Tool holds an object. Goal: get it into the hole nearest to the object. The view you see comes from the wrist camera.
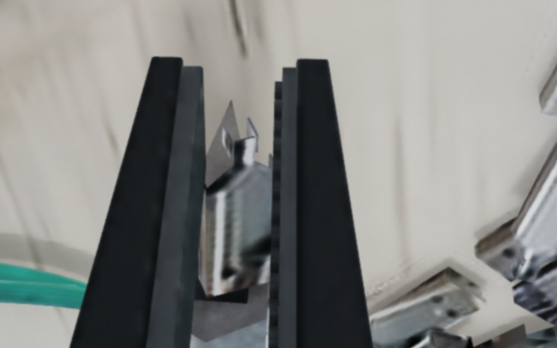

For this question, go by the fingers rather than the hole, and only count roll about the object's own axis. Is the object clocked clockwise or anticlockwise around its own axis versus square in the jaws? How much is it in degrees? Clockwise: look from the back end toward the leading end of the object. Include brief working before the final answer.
Across its leading end, its midline runs from (202, 288) to (270, 270)
Square in the fingers, that would run from (201, 277) to (272, 281)
So it's rolled about 21° anticlockwise
Final answer: anticlockwise, 21°
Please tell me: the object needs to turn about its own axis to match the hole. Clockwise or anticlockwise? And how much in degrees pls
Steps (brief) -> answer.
Across its leading end, its midline runs from (202, 288) to (270, 270)
Matched to the hole, that would run from (201, 277) to (272, 281)
So it's rolled about 23° anticlockwise
Final answer: clockwise, 23°
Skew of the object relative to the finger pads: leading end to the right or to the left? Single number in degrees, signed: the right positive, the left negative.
-1
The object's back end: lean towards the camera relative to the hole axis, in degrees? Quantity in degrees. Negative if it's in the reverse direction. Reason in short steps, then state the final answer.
If it were straight, the object would be seen about 39° from end-on
It's seen about 39° from end-on
Its back end leans 39 - 39 = 0°
Final answer: 0
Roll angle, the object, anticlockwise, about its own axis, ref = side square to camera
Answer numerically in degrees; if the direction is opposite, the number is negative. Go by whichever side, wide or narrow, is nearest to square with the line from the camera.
20
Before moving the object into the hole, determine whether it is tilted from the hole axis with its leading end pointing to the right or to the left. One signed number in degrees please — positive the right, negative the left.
0
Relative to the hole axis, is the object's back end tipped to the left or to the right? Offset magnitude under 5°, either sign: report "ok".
ok
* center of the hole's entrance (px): (211, 288)
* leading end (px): (236, 279)
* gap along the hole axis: 2.8 mm
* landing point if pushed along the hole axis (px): (236, 289)
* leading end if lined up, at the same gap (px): (211, 278)
